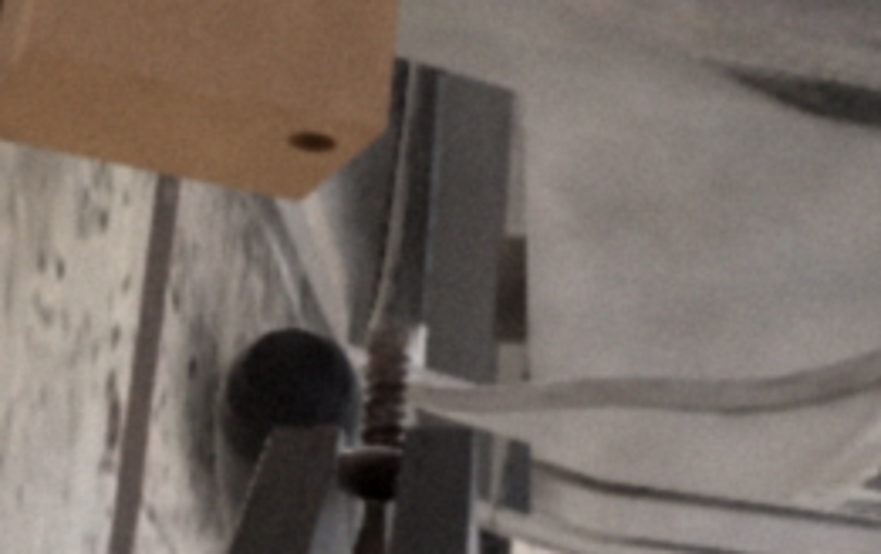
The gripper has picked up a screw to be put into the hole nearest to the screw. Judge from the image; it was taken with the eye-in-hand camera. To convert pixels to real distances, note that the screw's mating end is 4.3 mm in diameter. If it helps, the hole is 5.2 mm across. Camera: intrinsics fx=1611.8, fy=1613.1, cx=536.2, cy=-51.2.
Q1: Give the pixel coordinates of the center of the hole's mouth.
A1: (312, 142)
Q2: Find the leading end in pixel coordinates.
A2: (390, 322)
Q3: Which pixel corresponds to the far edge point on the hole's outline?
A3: (311, 151)
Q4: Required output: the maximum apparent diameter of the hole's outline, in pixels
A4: 50 px
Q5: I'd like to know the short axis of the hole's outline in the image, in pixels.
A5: 18 px
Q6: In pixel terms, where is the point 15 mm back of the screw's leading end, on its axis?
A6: (378, 473)
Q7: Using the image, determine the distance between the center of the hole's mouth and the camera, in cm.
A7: 17.2 cm
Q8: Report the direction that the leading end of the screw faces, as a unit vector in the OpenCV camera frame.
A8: [0.02, -0.80, 0.60]
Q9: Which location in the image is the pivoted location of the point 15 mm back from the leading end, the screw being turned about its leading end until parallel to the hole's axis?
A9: (376, 479)
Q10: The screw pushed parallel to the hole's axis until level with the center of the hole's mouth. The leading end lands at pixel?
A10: (406, 144)
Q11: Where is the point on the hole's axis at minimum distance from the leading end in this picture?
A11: (291, 319)
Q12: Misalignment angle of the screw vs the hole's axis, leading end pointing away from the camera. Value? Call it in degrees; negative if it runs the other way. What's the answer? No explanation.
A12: 8
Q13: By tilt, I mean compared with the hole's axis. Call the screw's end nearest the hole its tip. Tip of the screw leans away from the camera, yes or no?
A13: Yes
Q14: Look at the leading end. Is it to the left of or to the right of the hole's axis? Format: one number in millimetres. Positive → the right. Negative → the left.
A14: 10
